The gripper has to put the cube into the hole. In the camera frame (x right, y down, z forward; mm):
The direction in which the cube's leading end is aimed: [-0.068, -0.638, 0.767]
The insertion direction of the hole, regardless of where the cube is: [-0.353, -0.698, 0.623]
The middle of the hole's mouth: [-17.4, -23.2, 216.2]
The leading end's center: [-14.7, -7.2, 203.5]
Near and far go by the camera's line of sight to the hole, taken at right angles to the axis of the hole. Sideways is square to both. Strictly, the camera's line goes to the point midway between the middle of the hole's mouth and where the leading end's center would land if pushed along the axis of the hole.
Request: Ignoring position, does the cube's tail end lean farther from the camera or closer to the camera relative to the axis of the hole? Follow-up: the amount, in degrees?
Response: 12.8° closer
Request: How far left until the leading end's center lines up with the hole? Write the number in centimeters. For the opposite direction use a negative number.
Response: -0.49
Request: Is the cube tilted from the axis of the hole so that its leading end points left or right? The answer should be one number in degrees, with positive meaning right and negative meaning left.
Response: 13.8
